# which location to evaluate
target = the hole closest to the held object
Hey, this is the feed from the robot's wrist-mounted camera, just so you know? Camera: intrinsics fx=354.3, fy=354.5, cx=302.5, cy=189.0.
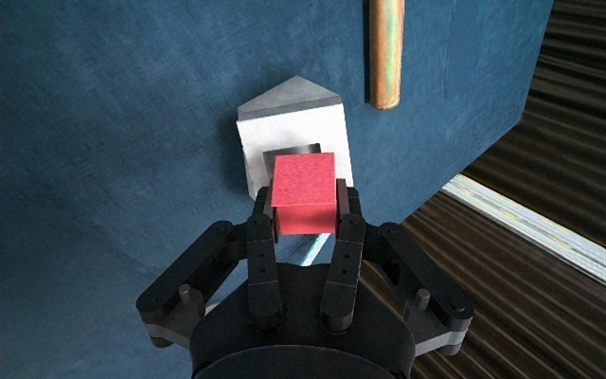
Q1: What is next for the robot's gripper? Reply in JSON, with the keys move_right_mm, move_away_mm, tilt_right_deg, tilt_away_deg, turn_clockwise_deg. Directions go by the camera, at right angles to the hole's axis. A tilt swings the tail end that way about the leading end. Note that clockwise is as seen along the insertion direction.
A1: {"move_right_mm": -7.4, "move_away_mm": 7.3, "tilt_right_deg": -3, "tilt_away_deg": -31, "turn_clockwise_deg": -4}
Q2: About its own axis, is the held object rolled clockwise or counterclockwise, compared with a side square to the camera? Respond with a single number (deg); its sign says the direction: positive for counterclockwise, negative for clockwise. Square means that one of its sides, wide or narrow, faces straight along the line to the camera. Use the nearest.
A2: 8
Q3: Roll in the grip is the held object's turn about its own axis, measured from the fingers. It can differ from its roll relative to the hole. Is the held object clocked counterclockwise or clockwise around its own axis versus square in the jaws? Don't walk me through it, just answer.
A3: Counterclockwise
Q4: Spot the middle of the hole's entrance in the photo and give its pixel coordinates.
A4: (296, 173)
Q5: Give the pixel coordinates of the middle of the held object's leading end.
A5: (307, 170)
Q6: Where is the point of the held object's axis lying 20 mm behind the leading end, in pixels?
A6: (307, 198)
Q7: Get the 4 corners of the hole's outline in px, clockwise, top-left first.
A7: (262, 151), (319, 142), (328, 194), (274, 202)
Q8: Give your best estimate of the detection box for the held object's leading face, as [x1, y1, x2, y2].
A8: [275, 151, 337, 187]
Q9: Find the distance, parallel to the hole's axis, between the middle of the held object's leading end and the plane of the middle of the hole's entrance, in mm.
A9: 10 mm
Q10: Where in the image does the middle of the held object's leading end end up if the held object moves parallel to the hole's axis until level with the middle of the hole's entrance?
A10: (308, 164)
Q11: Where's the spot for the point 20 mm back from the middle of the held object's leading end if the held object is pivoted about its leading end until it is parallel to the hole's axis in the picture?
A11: (307, 184)
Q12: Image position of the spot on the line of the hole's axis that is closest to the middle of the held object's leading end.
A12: (295, 180)
